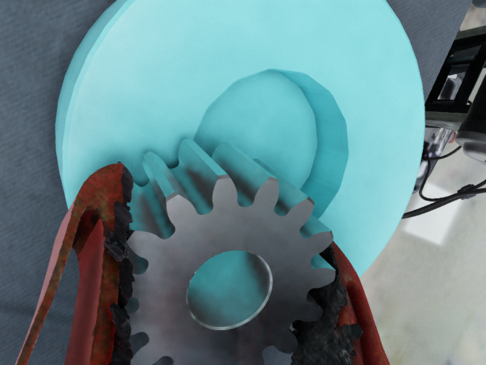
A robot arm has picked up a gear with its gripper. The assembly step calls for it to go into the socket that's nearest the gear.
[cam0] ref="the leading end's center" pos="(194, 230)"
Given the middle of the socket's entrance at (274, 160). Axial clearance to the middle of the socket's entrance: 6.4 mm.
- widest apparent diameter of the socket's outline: 180 px
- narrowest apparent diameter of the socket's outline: 154 px
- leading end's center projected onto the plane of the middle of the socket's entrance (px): (186, 221)
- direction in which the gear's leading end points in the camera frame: [-0.34, -0.32, 0.89]

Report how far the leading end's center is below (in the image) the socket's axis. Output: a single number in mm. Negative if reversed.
12.3

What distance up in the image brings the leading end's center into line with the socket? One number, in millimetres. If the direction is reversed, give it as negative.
12.3

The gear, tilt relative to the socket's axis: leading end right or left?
right

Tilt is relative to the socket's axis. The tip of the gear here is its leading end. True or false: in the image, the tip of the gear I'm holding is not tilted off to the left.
True
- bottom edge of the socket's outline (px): (273, 243)
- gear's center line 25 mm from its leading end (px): (230, 289)

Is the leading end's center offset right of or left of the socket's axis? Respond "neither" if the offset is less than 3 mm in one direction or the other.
left

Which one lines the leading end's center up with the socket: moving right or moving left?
right
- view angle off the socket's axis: 31°
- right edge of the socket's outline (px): (348, 152)

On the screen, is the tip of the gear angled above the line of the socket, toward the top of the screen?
Yes
